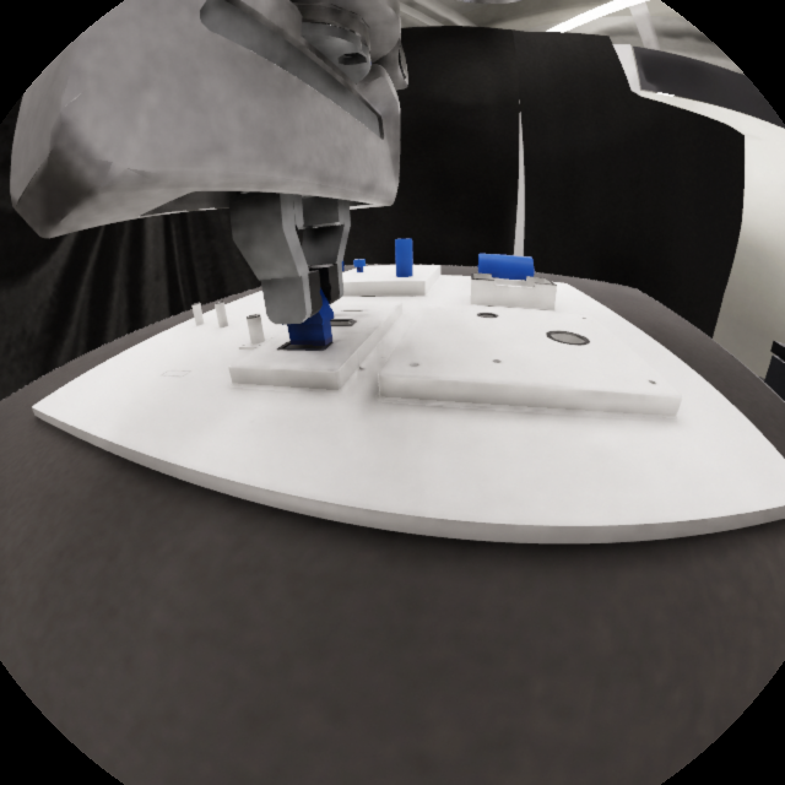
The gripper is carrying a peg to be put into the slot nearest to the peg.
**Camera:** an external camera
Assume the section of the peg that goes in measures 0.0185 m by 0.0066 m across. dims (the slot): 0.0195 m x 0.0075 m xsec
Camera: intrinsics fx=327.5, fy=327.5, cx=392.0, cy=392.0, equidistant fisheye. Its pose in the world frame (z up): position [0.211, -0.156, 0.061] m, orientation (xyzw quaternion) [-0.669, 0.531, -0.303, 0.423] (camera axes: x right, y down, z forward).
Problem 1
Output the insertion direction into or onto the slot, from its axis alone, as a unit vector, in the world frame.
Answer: [0.00, 0.00, -1.00]
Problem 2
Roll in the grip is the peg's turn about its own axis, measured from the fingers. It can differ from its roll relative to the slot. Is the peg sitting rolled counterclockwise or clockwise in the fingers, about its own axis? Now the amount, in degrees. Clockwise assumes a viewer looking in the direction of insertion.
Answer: Clockwise, 5.4°
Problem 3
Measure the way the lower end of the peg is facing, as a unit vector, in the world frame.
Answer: [0.01, -0.03, -1.00]
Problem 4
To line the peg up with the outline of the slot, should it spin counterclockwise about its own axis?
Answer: Yes
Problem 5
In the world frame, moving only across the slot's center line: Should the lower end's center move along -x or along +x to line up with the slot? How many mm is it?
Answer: -x, 1.9 mm
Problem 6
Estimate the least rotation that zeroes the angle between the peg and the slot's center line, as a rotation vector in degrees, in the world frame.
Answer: [2, 1, 0]
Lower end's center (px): (311, 342)
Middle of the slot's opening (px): (304, 345)
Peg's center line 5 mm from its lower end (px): (309, 331)
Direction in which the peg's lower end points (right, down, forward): [0.08, 0.88, 0.46]
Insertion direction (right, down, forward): [0.04, 0.89, 0.46]
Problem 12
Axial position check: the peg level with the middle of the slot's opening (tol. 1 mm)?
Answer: Yes
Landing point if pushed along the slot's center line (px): (311, 344)
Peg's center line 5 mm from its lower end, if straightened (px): (310, 331)
